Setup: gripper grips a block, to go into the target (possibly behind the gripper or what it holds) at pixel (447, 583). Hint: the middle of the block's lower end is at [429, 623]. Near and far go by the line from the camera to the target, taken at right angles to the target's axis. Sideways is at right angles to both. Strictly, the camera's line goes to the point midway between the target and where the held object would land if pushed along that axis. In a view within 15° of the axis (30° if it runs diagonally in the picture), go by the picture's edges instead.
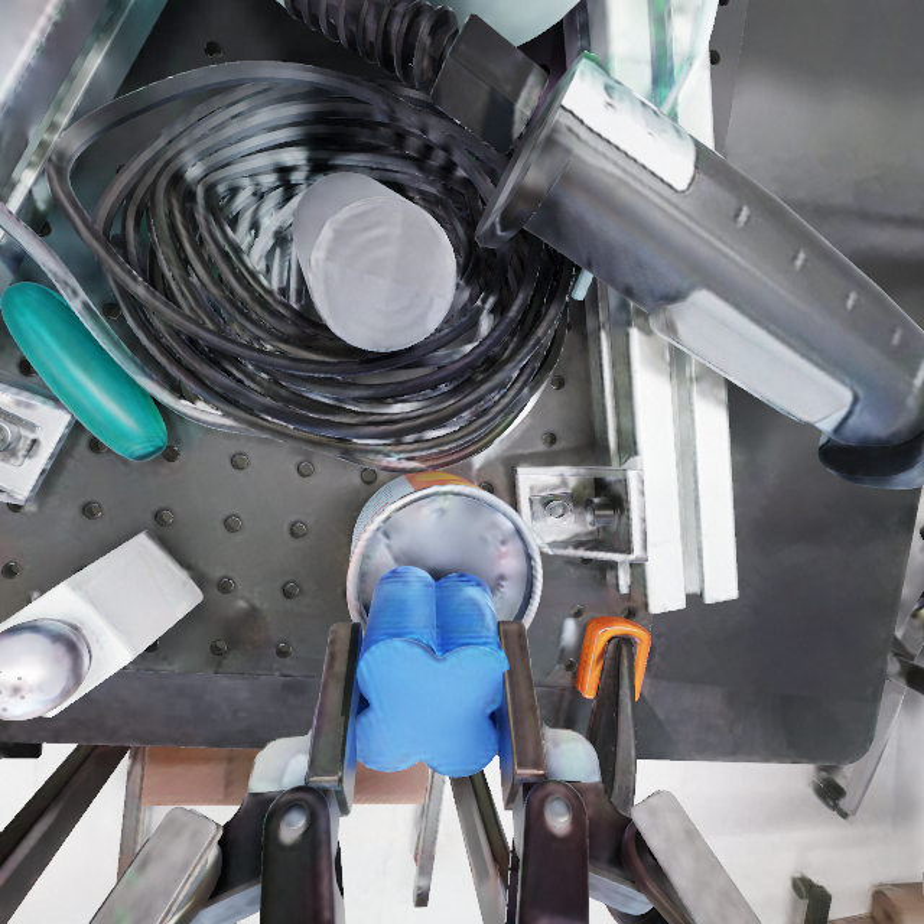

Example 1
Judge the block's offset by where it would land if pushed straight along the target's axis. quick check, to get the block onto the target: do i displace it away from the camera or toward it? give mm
toward the camera, 7 mm
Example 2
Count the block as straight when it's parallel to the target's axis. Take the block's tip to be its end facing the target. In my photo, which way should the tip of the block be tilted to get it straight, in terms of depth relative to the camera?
Away from the camera
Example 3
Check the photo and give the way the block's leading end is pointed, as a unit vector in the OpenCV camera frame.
[-0.07, -0.22, 0.97]
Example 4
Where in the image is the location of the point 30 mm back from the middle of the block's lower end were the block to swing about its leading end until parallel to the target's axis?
[444, 668]
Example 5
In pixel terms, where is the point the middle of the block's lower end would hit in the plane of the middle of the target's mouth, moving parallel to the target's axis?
[427, 616]
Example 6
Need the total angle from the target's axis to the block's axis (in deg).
10.4°
